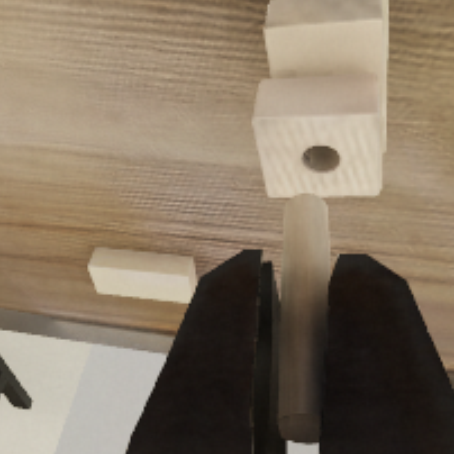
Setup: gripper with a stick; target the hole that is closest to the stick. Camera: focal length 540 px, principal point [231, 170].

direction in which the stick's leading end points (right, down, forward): [0.11, -0.63, 0.77]
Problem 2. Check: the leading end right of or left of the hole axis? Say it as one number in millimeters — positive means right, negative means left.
-2.7
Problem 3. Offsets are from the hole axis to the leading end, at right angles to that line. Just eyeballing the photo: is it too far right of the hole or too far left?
It's too far left.
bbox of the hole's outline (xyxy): [301, 146, 340, 173]
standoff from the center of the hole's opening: 23.6 mm
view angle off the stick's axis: 43°
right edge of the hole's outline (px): [340, 161]
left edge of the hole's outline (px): [301, 159]
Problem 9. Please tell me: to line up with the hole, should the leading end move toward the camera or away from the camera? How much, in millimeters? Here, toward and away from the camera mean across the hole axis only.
8.6 mm away
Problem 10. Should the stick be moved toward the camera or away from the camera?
away from the camera
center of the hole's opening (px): [320, 160]
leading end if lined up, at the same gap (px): [317, 233]
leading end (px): [306, 208]
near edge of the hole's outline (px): [321, 146]
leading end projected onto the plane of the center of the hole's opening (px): [311, 134]
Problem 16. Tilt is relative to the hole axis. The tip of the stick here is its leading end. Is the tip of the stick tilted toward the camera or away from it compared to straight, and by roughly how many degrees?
Away from the camera, 7°
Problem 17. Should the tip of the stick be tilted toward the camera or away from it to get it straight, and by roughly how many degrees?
Toward the camera, 7°
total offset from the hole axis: 9.0 mm
